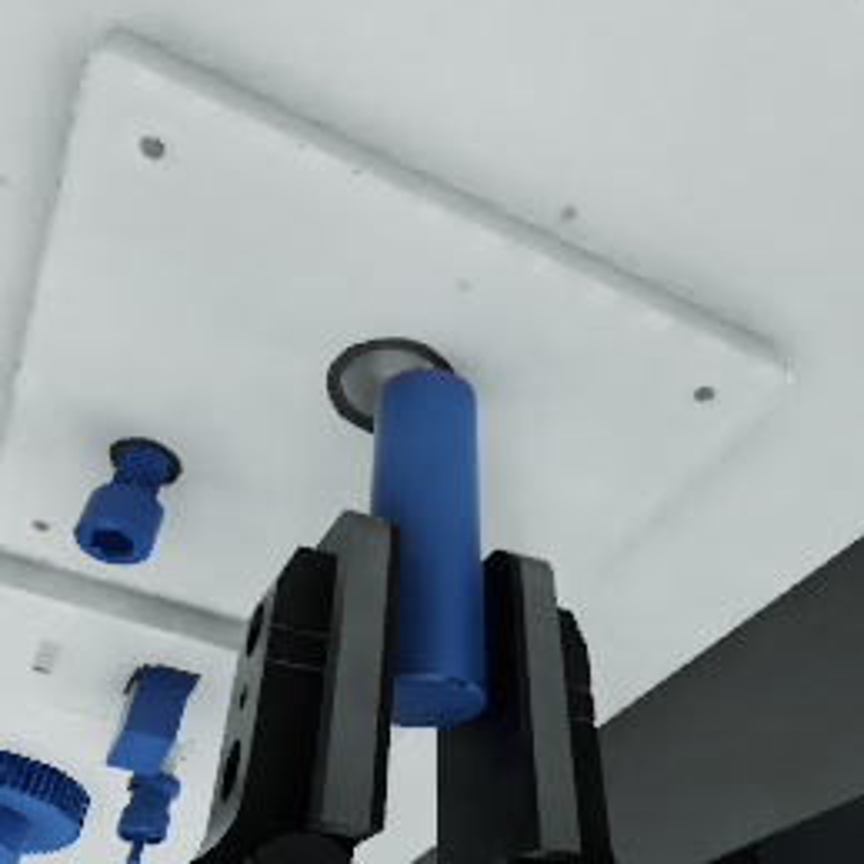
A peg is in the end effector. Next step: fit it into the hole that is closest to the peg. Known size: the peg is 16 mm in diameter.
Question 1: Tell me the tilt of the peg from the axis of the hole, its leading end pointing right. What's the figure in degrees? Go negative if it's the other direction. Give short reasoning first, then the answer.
Leading end at (427, 400)
30 mm back along its center line: (423, 564)
If it were straight, that would be at (414, 551)
The difference has a component of 10.6 px right
At about 7.38 px/mm, that's 10.6 / 7.38 = 1.4 mm
Its tail end leans asin(1.4 / 30) = 3° that way, so its leading end points left
Answer: -3
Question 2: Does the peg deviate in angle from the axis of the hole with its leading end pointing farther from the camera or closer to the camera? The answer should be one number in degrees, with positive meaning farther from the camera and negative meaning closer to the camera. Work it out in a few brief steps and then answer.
If it were straight, the peg would be seen about 43° from end-on
It's seen about 48° from end-on
Its tail end leans 48 - 43 = 5° farther from the camera, so its leading end points closer to the camera
Answer: -5
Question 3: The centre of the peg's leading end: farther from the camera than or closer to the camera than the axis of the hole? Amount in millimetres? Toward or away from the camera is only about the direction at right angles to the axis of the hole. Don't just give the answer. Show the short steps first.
Leading end at (427, 400), hole at (392, 389)
Gap along the axis ≈ 3.8 mm
Pushed straight in, it lands at (428, 384)
Its miss has a component of 9.2 px closer to the camera
Scale that way ≈ 4.55 px/mm
Offset = 9.2 / 4.55 = 2.0 mm
Answer: 2.0 mm closer
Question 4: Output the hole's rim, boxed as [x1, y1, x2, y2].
[340, 349, 445, 426]
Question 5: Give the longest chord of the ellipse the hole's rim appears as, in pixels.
105
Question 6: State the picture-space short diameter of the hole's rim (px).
77
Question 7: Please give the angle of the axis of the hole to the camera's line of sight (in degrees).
42
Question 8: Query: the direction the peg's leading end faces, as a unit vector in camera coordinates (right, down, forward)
[0.00, -0.76, 0.65]
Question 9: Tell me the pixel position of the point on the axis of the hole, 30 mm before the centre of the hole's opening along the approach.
(374, 534)
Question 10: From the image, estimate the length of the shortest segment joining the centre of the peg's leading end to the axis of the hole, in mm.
6.0
